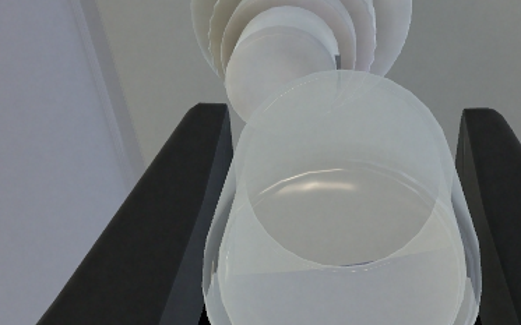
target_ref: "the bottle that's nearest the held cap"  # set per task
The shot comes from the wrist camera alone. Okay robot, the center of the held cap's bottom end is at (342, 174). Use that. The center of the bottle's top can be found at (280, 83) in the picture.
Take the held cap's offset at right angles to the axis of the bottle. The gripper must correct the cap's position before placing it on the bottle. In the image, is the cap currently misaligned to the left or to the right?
To the right
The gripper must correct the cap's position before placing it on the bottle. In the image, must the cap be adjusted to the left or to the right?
To the left
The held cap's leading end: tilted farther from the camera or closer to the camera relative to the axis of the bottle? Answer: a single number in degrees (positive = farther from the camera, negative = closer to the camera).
1.6
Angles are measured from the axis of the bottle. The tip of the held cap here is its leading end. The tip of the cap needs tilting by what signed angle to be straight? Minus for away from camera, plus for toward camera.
+1.6°
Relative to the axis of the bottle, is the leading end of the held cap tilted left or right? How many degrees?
0.4 degrees left
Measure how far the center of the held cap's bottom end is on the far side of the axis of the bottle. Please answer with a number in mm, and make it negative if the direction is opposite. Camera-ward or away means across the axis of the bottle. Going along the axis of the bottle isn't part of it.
1.4
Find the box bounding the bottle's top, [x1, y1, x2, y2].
[224, 28, 336, 137]
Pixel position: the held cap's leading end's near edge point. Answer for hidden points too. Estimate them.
(358, 68)
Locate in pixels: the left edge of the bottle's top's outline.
(224, 75)
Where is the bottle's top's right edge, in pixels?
(337, 91)
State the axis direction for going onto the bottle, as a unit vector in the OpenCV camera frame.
[0.06, -0.28, 0.96]
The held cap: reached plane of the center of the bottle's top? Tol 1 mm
No
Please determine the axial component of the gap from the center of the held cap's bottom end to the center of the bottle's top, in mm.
24.2
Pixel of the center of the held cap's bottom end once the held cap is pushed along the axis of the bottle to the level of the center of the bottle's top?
(344, 104)
